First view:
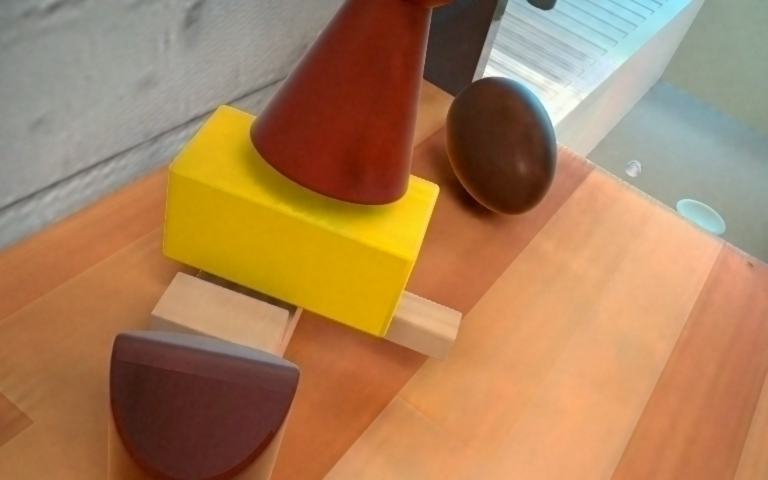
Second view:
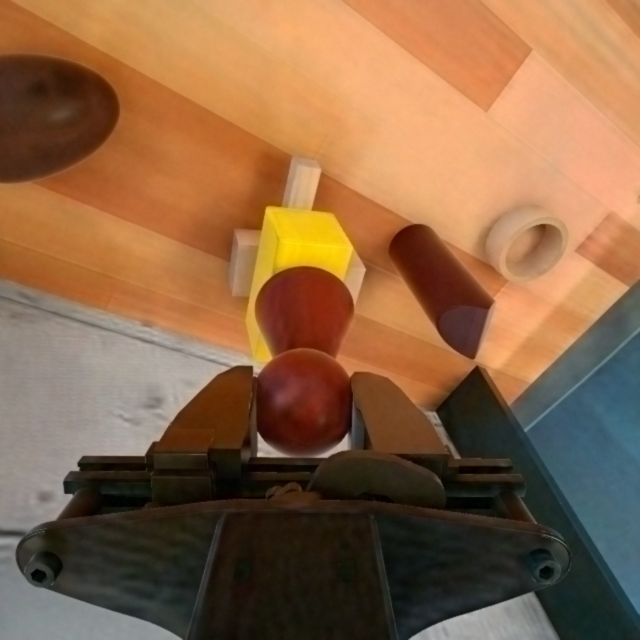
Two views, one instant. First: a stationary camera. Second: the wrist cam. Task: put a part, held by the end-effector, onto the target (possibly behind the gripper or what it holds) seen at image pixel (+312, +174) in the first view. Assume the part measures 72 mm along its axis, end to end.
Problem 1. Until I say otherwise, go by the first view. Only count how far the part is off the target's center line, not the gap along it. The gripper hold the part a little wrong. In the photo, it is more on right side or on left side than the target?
Right side
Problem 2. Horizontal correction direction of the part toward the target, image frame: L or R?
L
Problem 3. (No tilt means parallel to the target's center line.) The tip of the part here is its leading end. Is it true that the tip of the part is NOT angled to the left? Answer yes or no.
no
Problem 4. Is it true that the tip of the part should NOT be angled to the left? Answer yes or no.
yes
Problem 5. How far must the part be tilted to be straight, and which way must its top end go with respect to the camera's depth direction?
13 degrees, top end toward the camera
